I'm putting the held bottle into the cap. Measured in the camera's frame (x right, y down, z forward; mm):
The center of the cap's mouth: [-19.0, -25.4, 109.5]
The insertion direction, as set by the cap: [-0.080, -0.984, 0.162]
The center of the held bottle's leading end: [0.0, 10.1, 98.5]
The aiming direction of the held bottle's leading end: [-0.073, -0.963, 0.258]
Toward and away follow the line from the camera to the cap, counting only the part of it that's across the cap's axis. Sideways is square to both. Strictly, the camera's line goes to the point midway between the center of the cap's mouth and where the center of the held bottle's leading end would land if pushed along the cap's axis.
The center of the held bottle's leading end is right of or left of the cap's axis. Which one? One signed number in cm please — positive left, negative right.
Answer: -1.56
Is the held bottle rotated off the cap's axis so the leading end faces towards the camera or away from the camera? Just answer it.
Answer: away
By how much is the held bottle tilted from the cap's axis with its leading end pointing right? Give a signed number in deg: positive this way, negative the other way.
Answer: 1
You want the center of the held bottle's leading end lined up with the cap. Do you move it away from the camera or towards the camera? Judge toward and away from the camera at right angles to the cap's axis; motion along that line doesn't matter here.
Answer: away
